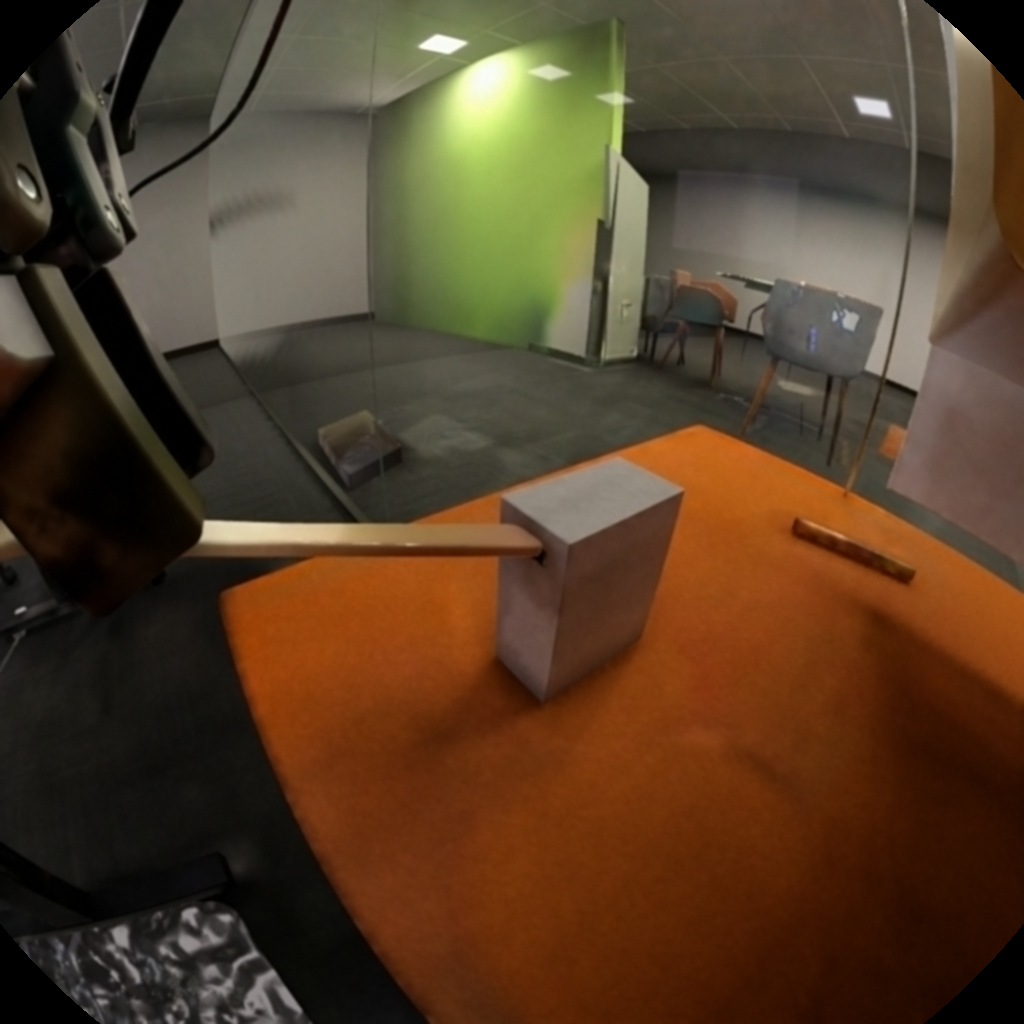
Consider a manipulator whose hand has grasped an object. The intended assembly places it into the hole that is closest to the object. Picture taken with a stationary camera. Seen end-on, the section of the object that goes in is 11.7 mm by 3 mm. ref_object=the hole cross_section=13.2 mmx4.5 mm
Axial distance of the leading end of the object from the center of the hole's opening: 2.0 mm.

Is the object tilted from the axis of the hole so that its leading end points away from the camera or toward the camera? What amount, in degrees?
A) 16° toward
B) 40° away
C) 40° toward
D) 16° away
D
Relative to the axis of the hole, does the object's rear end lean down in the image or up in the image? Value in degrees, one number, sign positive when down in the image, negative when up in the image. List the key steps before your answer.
Leading end at x=530, y=539
50 mm back along its center line: x=335, y=540
If it were straight, that would be at x=336, y=618
The difference has a component of 67.9 px up in the image
At about 5.31 px/mm, that's 67.9 / 5.31 = 12.8 mm
Its rear end leans asin(12.8 / 50) = 15° that way, so its leading end points down in the image
Answer: -15
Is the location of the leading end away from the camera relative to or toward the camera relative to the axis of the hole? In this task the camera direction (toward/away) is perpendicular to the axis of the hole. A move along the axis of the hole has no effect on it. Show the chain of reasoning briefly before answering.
Leading end at x=530, y=539, hole at x=527, y=546
Gap along the axis ≈ 2.0 mm
Pushed straight in, it lands at x=536, y=537
Its miss has a component of 12.2 px toward the camera
Scale that way ≈ 2.18 px/mm
Offset = 12.2 / 2.18 = 5.6 mm
Answer: toward
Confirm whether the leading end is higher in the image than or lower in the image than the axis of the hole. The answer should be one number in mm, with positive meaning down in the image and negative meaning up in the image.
-1.2
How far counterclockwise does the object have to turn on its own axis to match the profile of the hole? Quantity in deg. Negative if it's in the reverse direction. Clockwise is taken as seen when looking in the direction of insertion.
0
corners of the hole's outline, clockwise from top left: x=511, y=527, x=544, y=551, x=542, y=566, x=511, y=541
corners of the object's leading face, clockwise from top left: x=518, y=524, x=547, y=545, x=542, y=556, x=514, y=534
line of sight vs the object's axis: 43°
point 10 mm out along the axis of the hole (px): x=495, y=559
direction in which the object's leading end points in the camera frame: [0.71, 0.04, 0.70]
